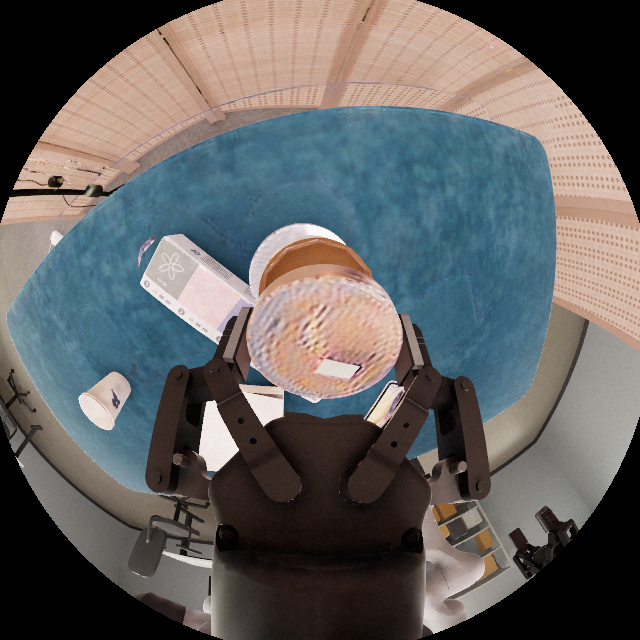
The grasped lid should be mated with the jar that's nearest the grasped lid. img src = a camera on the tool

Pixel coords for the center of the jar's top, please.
(319, 301)

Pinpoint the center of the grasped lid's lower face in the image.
(324, 333)

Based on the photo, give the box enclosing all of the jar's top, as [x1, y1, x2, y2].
[258, 240, 376, 353]

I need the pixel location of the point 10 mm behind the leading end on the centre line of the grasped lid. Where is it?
(324, 345)

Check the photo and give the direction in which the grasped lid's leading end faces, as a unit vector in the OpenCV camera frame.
[0.01, -0.56, 0.83]

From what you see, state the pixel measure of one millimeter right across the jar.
1.6

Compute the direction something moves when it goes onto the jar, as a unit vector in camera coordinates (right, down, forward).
[-0.13, -0.38, 0.91]

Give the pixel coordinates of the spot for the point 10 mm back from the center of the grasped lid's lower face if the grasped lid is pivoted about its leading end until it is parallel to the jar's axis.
(327, 342)

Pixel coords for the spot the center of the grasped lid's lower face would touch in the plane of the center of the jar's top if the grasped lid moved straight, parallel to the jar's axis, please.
(319, 319)

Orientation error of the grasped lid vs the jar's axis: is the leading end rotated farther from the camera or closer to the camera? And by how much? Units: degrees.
Closer, 8°

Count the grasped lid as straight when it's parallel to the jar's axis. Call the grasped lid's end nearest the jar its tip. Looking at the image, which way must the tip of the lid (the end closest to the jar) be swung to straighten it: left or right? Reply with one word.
left

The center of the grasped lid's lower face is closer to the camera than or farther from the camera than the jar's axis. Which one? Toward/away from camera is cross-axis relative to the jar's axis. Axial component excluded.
Farther
